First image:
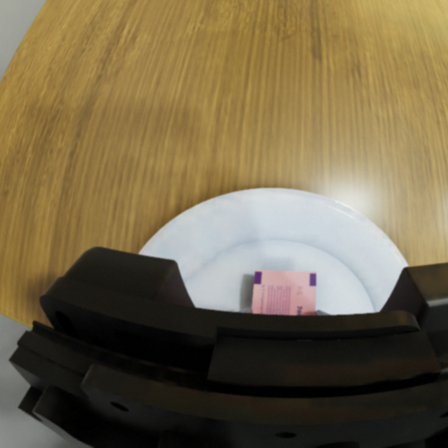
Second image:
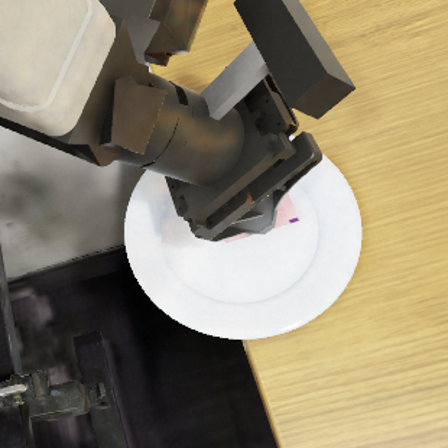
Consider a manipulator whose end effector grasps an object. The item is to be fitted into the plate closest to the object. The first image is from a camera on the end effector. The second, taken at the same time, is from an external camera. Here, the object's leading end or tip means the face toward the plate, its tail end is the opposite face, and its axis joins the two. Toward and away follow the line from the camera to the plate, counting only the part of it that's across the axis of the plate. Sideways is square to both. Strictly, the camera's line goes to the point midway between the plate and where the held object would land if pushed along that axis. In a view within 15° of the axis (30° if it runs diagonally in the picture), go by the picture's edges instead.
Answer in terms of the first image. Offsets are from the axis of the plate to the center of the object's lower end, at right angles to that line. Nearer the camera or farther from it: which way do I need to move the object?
Farther from it.
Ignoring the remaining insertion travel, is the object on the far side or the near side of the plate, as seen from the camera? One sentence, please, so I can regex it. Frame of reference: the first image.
It is on the near side.
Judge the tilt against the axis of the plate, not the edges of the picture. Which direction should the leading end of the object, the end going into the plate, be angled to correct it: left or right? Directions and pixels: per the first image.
left
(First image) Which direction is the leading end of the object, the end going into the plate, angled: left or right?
right
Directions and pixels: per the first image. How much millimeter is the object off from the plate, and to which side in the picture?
8.7 mm to the right
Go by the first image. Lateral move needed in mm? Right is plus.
-8.7 mm
